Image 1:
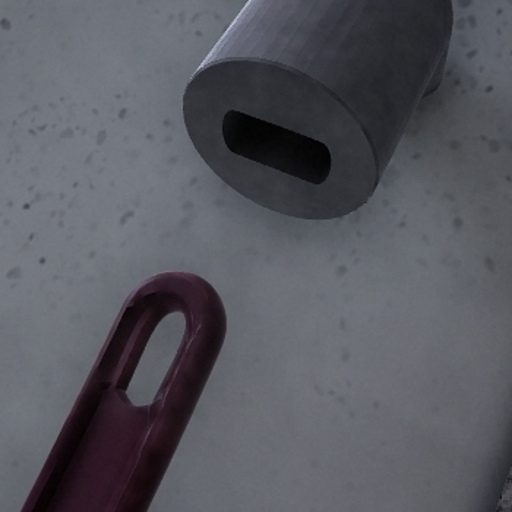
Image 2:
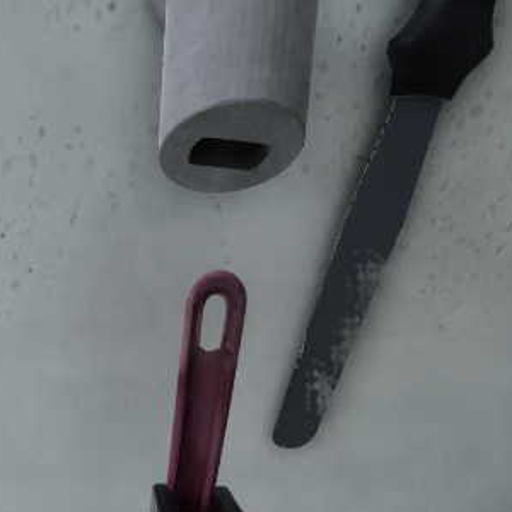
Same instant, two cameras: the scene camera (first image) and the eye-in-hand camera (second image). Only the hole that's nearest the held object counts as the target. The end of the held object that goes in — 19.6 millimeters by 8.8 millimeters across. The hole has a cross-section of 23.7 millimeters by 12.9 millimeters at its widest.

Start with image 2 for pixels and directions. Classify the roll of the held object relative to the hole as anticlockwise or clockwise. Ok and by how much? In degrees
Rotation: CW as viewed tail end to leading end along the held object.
anticlockwise, 13°
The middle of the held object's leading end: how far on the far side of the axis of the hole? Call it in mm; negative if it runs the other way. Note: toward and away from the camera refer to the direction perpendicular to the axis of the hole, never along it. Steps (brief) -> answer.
Image 2: leading end at (219, 269), hole at (228, 154)
Image 1: leading end at (196, 275), hole at (275, 147)
Let g be the gap along the axis, d the offset away from image 2's camera, and s the offset to the right in image 2
s ≈ 0.1 mm
In image 2 it looks 28.7 mm out along the axis: 0.86 g + 0.5 d = 28.7
In image 1 it looks 0.0 mm across the axis (right is positive): 0.62 d + 0.79 s = 0.0
Solving: g = 33.4 mm, d = -0.1 mm
Answer: -0.1
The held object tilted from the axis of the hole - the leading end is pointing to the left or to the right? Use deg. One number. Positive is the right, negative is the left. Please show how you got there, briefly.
Leading end at (219, 269)
50 mm back along its center line: (200, 424)
If it were straight, that would be at (207, 429)
The difference has a component of 8.2 px to the left
At about 2.96 px/mm, that's 8.2 / 2.96 = 2.8 mm
Its tail end leans asin(2.8 / 50) = 3° that way, so its leading end points to the right
Answer: 3
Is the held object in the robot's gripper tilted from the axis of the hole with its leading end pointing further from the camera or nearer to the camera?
nearer
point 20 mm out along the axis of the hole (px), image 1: (229, 221)
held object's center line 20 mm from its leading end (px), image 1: (146, 380)
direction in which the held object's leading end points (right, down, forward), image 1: [0.40, -0.88, 0.25]
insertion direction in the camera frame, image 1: [0.45, -0.76, 0.47]
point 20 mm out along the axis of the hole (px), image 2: (222, 224)
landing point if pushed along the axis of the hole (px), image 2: (228, 154)
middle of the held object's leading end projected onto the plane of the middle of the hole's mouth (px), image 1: (275, 147)
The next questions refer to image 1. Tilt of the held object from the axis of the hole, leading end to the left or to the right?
left
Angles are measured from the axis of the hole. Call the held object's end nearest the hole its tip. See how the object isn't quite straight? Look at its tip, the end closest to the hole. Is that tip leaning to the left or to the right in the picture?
Left
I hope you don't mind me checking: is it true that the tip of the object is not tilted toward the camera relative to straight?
No
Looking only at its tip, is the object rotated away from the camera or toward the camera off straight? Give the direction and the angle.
Toward the camera, 13°
